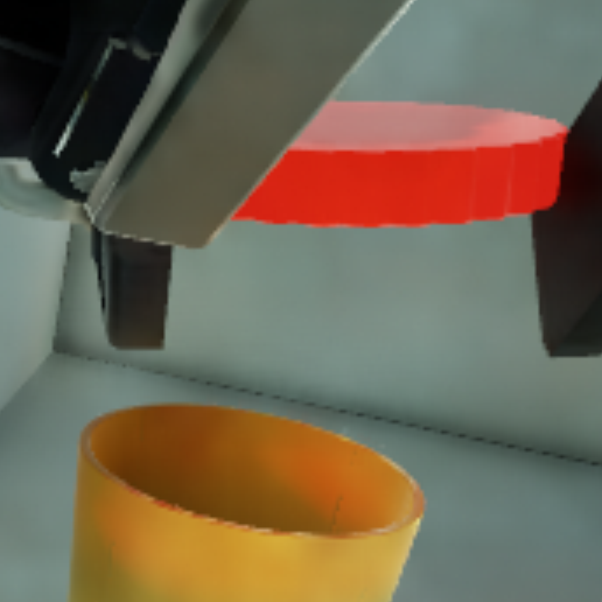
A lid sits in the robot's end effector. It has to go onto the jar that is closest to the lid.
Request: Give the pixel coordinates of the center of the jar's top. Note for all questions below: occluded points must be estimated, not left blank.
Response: (251,463)
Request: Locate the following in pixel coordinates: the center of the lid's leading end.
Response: (344,189)
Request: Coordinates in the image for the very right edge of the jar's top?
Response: (426,500)
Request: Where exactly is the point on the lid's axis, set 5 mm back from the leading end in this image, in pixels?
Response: (347,146)
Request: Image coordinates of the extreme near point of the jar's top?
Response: (235,528)
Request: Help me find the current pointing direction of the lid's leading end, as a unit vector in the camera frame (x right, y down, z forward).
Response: [0.01, 0.91, 0.41]
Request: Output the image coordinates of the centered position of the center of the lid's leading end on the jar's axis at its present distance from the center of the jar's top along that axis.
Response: (311,187)
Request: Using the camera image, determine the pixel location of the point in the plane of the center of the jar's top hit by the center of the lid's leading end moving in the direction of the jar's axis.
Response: (283,460)
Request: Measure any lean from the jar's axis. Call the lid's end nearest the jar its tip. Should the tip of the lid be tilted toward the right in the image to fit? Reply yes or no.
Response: no
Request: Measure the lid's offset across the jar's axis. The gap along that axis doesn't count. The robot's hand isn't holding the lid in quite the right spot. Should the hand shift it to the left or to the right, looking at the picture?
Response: It should shift it to the left.
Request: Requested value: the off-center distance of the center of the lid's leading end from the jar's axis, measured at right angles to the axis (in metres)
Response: 0.0054 m
